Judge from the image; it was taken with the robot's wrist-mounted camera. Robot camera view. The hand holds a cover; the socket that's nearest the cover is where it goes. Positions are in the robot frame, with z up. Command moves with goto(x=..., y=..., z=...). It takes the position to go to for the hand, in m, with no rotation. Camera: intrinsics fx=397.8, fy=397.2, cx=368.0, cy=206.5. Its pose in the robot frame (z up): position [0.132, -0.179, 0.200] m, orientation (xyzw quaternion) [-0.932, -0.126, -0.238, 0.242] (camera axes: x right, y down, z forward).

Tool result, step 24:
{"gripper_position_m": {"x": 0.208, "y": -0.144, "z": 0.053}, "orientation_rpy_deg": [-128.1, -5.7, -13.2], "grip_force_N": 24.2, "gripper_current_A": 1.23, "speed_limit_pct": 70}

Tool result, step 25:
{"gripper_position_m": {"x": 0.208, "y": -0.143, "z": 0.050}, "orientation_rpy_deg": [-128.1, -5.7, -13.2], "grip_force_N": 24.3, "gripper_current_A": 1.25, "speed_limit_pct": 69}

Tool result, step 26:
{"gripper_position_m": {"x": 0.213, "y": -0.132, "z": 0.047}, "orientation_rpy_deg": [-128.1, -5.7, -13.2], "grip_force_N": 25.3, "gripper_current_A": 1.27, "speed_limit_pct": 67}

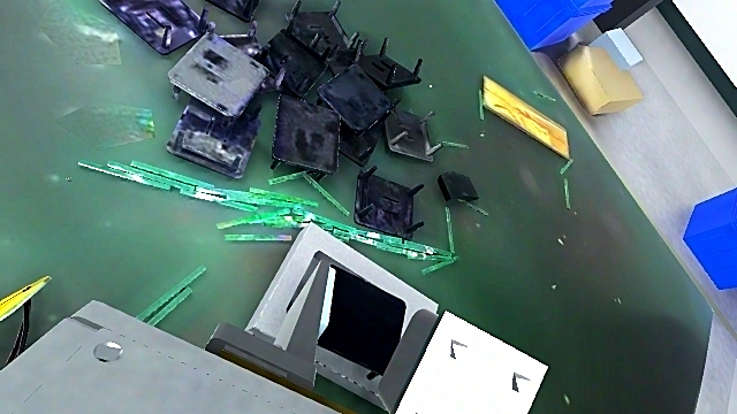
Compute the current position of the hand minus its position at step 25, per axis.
{"x": 0.005, "y": 0.011, "z": -0.003}

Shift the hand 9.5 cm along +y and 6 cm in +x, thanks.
goto(x=0.273, y=-0.037, z=0.047)

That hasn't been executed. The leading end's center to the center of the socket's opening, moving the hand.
goto(x=0.212, y=-0.116, z=0.039)
